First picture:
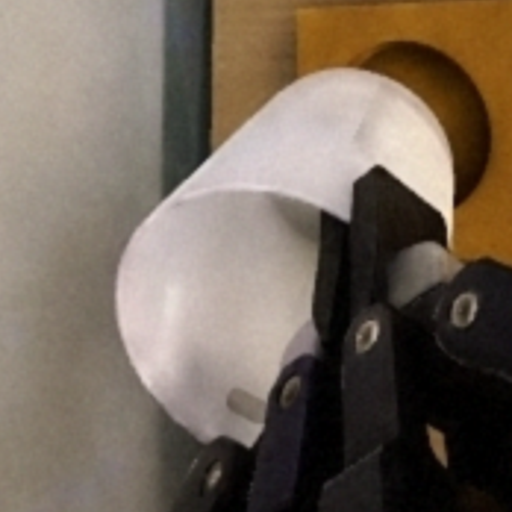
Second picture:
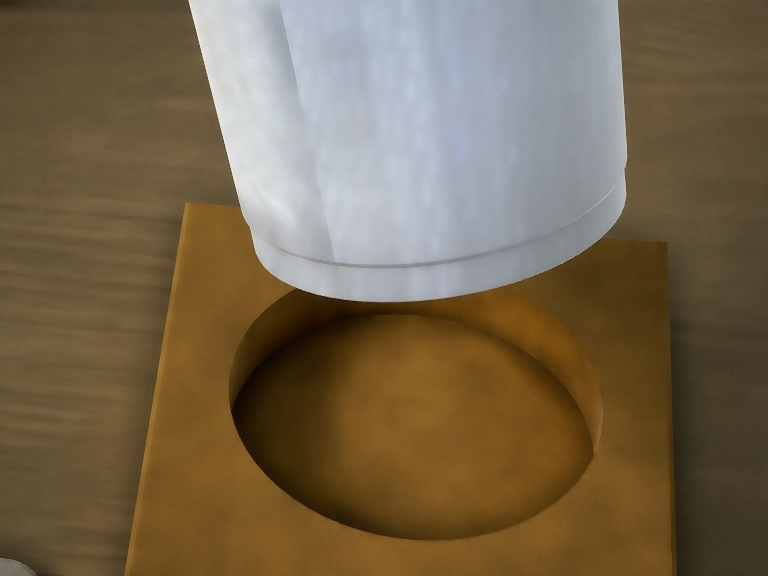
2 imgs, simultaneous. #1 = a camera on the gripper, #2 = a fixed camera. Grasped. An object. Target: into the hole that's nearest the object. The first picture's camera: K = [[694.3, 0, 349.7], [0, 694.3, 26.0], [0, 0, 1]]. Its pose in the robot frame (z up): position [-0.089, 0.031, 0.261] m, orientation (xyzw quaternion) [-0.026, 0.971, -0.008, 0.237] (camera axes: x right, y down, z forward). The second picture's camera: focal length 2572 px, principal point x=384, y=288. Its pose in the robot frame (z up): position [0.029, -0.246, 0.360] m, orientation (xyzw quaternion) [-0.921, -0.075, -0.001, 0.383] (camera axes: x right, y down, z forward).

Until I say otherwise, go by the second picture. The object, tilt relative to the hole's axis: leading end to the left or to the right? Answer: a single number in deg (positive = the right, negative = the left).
+14

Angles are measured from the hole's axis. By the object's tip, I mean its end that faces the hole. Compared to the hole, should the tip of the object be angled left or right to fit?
Left.

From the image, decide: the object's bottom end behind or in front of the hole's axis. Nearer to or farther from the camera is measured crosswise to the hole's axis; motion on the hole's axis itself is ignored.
Behind

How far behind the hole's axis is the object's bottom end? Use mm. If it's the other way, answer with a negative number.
+5.9

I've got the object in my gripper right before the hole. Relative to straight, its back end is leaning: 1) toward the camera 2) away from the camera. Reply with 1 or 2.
2

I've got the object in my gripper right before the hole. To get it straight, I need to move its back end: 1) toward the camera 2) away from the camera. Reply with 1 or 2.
1

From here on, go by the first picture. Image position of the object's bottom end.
x=353, y=160

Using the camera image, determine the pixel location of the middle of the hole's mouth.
x=403, y=129

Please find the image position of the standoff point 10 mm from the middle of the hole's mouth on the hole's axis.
x=392, y=132

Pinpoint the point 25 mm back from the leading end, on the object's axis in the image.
x=335, y=198

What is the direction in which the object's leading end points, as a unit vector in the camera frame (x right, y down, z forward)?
[0.21, -0.27, 0.94]

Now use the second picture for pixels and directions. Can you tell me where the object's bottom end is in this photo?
x=438, y=215

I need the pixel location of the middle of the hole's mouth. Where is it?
x=415, y=394

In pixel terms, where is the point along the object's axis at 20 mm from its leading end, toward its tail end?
x=420, y=108

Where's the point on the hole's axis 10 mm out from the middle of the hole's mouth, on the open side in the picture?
x=419, y=356

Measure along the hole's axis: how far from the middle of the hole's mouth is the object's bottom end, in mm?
38.9 mm

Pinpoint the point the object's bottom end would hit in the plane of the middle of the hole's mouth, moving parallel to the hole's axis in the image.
x=423, y=371

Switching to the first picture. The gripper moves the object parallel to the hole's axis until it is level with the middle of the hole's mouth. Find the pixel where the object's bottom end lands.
x=400, y=145
